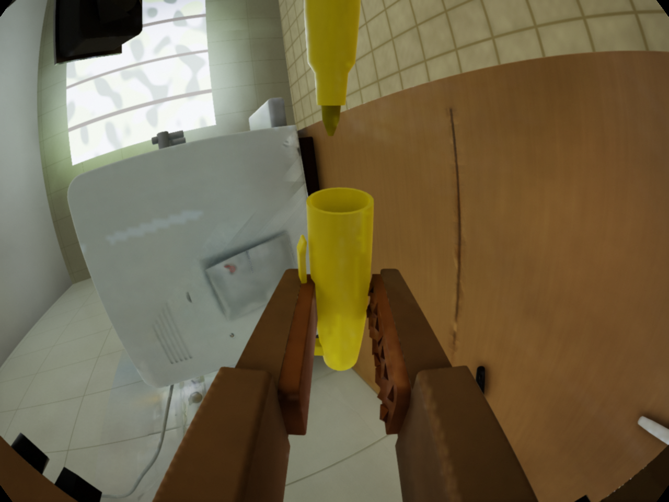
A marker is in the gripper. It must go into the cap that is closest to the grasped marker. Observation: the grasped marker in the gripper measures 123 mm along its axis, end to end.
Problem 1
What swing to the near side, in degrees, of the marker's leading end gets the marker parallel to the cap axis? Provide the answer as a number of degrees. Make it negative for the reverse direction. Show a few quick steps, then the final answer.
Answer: Leading end at (330, 135)
20 mm back along its center line: (331, 31)
If it were straight, that would be at (328, 31)
The difference has a component of 0.1 px to the far side
At about 0.96 px/mm, that's 0.1 / 0.96 = 0.1 mm
Its rear end leans asin(0.1 / 20) = 0° that way
So: 0
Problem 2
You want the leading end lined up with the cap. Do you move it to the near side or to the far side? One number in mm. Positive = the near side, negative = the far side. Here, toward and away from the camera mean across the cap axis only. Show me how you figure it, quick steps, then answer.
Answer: Leading end at (330, 135), cap at (340, 199)
Gap along the axis ≈ 12.1 mm
Pushed straight in, it lands at (332, 194)
Its miss has a component of 5.6 px to the far side
Scale that way ≈ 1.95 px/mm
Offset = 5.6 / 1.95 = 2.9 mm
So: 2.9
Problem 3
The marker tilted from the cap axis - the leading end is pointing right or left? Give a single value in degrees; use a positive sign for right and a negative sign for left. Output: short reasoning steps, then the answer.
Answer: Leading end at (330, 135)
20 mm back along its center line: (331, 31)
If it were straight, that would be at (328, 31)
The difference has a component of 3.0 px right
At about 5.73 px/mm, that's 3.0 / 5.73 = 0.5 mm
Its rear end leans asin(0.5 / 20) = 1° that way, so its leading end points left
So: -1
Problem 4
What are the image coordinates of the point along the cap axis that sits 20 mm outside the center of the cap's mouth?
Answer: (339, 95)
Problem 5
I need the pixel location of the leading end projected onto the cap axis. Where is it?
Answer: (339, 138)
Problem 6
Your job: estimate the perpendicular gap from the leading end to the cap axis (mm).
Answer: 3.3
